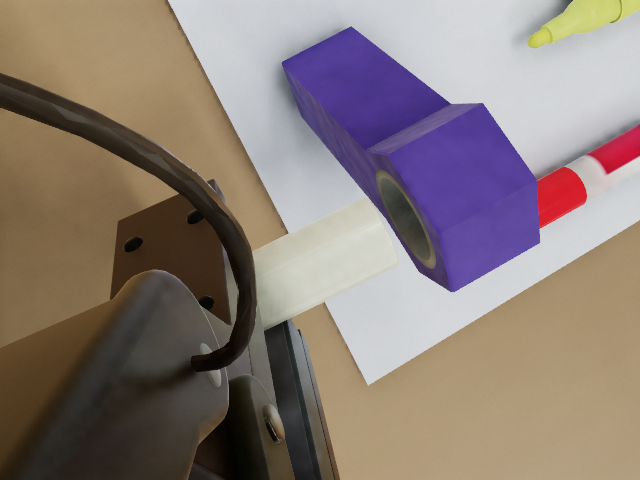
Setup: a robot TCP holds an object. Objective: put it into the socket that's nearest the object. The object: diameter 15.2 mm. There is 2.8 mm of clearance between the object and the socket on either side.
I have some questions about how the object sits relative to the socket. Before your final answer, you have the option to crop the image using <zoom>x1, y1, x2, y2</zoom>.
<zoom>240, 90, 530, 380</zoom>
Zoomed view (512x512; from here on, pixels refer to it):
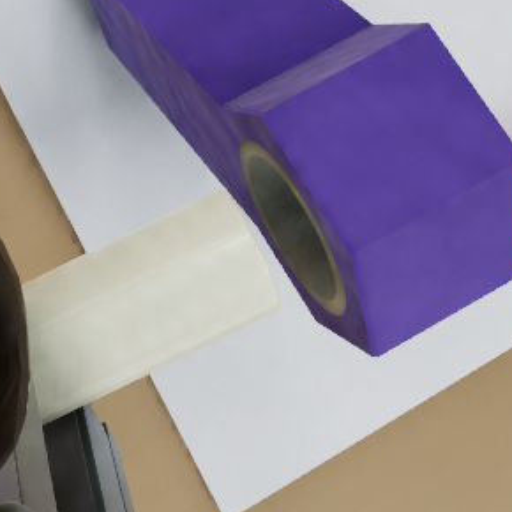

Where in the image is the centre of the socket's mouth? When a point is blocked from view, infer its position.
(290, 228)

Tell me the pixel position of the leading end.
(250, 248)

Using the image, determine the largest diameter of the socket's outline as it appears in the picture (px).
166 px

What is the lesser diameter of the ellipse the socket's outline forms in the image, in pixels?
39 px

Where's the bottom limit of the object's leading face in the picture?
(280, 309)

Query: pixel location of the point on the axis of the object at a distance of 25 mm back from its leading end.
(51, 345)

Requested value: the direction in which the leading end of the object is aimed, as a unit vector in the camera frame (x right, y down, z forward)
[0.90, -0.44, 0.04]

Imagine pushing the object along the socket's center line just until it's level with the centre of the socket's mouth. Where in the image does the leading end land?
(315, 212)

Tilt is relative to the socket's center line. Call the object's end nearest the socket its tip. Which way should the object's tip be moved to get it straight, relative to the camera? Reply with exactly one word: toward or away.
away

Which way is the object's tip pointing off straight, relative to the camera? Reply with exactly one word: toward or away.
toward

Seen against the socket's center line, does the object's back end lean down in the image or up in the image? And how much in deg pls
up, 3°

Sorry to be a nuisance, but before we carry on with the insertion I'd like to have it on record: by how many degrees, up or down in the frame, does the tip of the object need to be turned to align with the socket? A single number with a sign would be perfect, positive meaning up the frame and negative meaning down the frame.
+3°

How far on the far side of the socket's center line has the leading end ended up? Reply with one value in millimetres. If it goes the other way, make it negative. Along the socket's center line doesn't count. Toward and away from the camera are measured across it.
-14

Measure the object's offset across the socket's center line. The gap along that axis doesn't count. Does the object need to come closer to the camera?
No.
